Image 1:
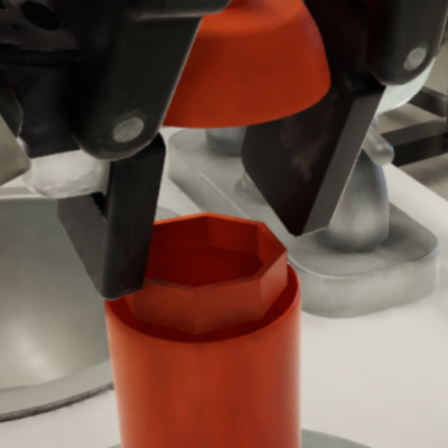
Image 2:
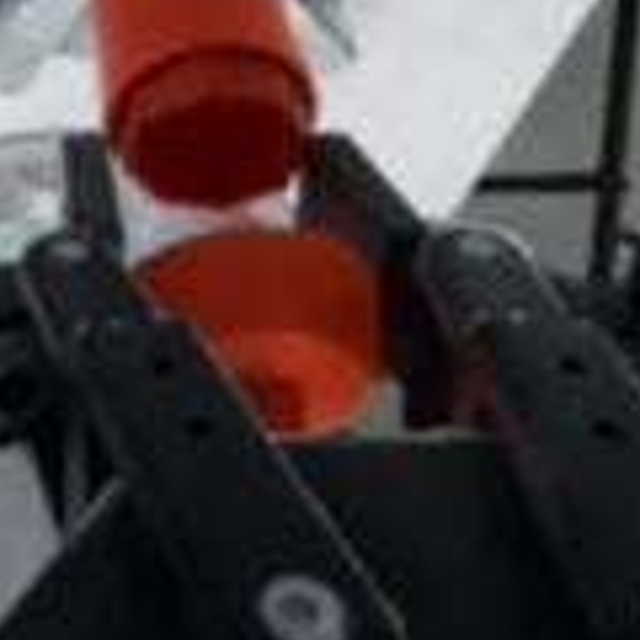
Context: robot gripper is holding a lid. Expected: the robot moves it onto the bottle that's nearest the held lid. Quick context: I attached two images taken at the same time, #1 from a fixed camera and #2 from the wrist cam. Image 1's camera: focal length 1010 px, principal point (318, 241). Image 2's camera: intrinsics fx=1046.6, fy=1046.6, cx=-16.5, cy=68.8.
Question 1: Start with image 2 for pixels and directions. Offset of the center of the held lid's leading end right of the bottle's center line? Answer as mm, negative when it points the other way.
0

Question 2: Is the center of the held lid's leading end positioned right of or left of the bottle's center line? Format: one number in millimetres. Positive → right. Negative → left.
0

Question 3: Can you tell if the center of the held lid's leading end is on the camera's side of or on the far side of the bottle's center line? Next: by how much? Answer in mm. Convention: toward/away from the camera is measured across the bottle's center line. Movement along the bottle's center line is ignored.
5 mm to the camera's side

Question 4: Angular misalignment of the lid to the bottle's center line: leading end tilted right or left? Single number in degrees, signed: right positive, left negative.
-1

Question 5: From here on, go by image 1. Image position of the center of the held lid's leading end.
(217, 86)

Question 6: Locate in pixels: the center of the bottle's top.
(200, 249)

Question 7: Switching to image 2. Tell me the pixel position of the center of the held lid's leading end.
(237, 305)

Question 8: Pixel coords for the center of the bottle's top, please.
(216, 157)

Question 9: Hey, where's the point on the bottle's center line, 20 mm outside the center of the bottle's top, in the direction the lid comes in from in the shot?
(233, 263)

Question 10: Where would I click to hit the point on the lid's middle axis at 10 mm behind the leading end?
(250, 373)

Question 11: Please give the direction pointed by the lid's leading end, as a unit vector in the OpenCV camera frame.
[0.02, -0.70, 0.72]

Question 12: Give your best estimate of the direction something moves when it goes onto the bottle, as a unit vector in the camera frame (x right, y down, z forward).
[0.04, -0.70, 0.71]

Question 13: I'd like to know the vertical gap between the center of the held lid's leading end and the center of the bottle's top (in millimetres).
31

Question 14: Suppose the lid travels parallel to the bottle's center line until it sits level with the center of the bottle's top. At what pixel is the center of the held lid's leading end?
(211, 135)

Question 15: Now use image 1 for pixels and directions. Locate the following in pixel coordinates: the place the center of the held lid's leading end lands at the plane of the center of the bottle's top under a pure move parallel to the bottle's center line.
(223, 258)

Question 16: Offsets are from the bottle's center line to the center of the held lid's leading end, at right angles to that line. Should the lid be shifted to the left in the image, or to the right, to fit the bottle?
It should be shifted to the left.

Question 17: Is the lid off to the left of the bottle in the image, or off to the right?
It's off to the right.
